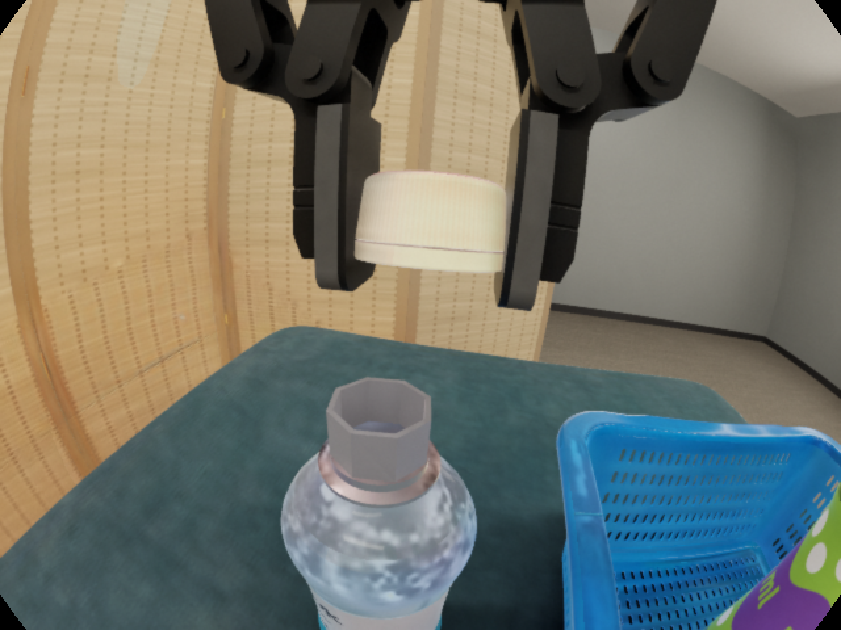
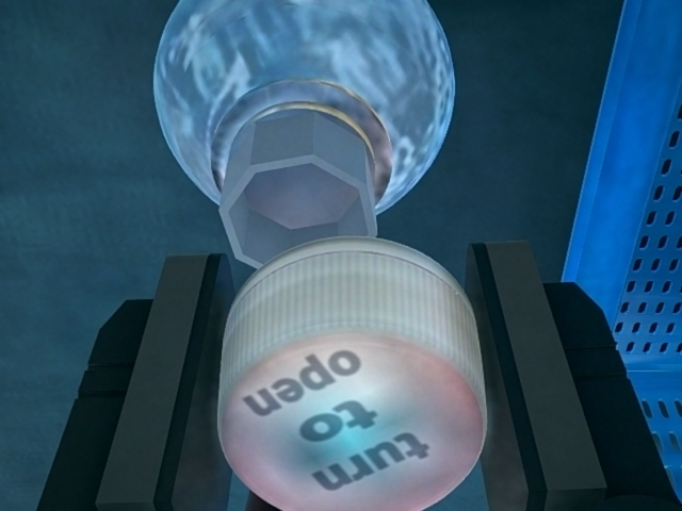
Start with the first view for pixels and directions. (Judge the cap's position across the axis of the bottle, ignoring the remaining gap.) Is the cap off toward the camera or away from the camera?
away from the camera
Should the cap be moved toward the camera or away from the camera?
toward the camera
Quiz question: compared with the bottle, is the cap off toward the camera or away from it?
Away from it
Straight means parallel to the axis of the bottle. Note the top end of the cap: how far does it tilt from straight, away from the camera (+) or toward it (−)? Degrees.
6°
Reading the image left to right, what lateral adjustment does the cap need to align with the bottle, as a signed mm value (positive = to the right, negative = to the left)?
-8.6 mm
